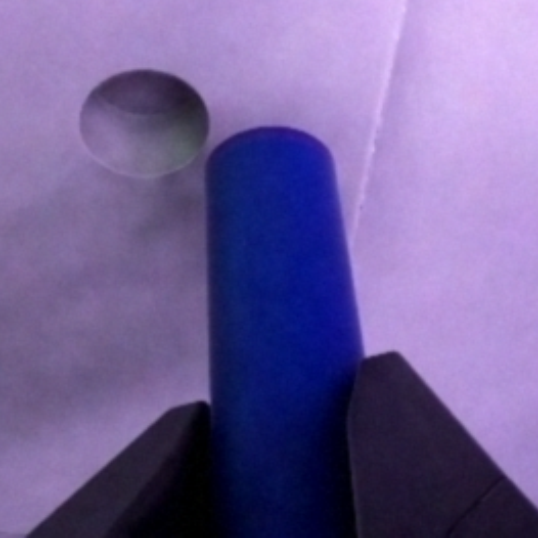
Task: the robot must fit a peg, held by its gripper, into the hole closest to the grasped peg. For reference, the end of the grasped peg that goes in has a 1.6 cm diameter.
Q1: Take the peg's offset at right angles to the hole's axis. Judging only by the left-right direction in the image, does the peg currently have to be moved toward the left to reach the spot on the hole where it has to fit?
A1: Yes

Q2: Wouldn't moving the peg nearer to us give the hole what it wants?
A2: No

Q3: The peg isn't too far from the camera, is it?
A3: No, it isn't.

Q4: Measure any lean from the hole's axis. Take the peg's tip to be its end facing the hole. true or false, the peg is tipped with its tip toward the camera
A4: true

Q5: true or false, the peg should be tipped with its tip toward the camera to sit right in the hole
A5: false
